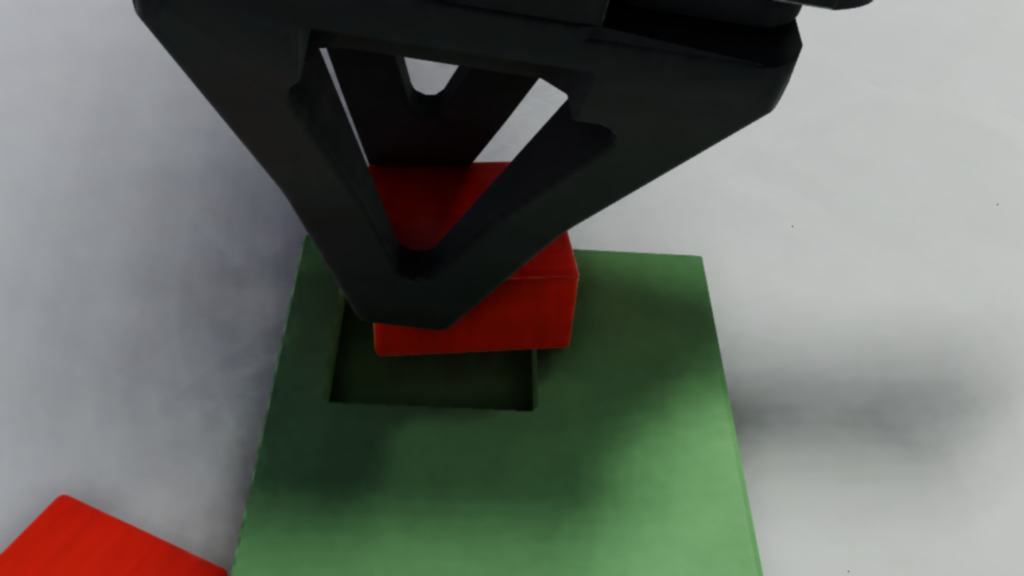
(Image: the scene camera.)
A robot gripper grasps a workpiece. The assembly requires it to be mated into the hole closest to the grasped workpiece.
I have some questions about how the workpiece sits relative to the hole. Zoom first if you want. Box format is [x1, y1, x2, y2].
[230, 40, 730, 540]
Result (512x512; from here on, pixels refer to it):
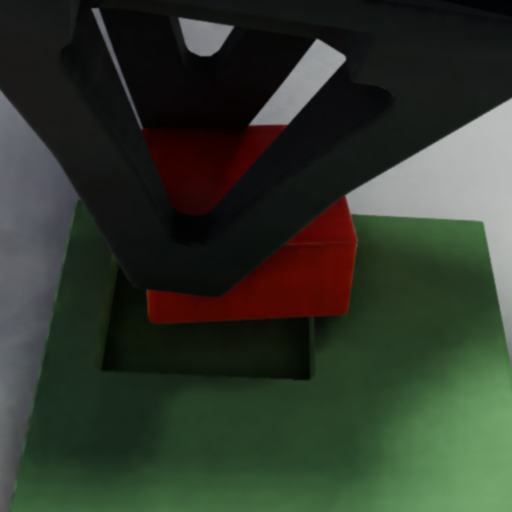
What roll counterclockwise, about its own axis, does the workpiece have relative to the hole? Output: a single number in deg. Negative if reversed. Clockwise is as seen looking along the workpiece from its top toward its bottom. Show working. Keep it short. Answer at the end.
Across its bottom, its midline runs from (144, 258) to (333, 251)
Matched to the hole, that would run from (144, 250) to (334, 259)
So it's rolled about 8° counterclockwise
Final answer: 8
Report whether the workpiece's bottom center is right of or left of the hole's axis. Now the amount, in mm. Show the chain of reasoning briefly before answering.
Bottom at (240, 255), hole at (210, 298)
Gap along the axis ≈ 4.1 mm
Pushed straight in, it lands at (239, 273)
Its miss has a component of 27.8 px right
Scale that way ≈ 6.03 px/mm
Offset = 27.8 / 6.03 = 4.6 mm
Final answer: 4.6 mm right
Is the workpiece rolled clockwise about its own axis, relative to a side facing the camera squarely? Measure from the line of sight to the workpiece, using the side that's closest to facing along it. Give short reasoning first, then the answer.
Across its bottom, its midline runs from (144, 258) to (333, 251)
Square to the camera, that would run from (144, 250) to (334, 259)
So it's rolled about 8° counterclockwise
Final answer: No
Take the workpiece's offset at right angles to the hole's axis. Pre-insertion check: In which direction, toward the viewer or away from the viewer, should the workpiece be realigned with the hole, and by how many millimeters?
Toward the viewer, 6.5 mm
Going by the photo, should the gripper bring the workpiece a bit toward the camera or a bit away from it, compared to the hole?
A bit toward the camera, 6.5 mm.
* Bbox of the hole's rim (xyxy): [92, 226, 315, 380]
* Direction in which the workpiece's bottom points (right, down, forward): [-0.06, 0.75, 0.66]
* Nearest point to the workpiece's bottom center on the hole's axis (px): (210, 280)
